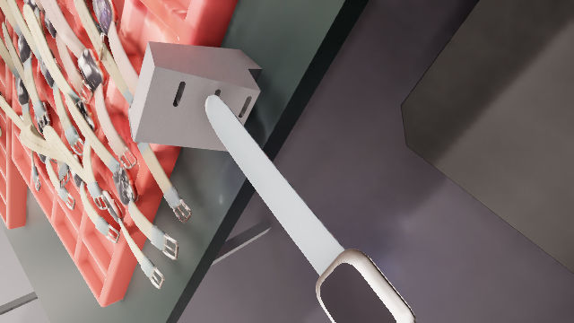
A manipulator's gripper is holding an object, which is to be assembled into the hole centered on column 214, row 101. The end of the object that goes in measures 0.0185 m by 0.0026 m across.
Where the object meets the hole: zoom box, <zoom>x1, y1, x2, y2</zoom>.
<zoom>150, 30, 280, 160</zoom>
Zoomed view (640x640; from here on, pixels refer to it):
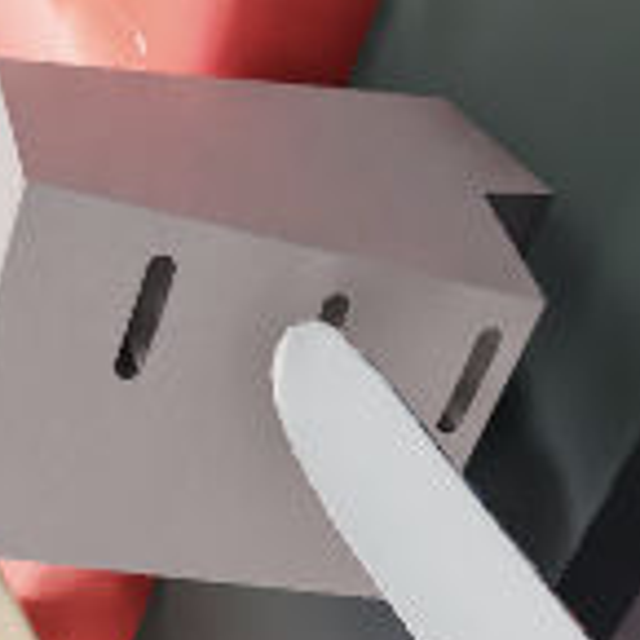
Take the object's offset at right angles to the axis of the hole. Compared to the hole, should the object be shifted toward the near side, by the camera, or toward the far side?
Toward the far side, 8.1 mm.
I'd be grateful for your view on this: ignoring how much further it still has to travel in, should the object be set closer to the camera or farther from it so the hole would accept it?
farther
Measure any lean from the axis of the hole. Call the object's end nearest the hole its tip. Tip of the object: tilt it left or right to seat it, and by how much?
Right by 10°
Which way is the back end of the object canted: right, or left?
It's canted right.
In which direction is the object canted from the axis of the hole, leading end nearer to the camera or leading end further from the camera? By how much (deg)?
5 degrees nearer
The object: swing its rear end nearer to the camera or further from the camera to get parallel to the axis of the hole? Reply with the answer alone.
Nearer
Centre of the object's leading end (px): [285, 346]
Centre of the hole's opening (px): [317, 352]
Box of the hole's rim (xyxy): [286, 293, 348, 408]
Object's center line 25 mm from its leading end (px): [369, 460]
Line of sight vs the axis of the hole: 38 degrees
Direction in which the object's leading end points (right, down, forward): [-0.55, -0.67, 0.51]
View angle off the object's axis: 43 degrees
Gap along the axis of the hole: 6.8 mm
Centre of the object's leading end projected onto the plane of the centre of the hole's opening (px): [273, 317]
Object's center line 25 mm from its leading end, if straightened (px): [332, 463]
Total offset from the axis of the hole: 9.0 mm
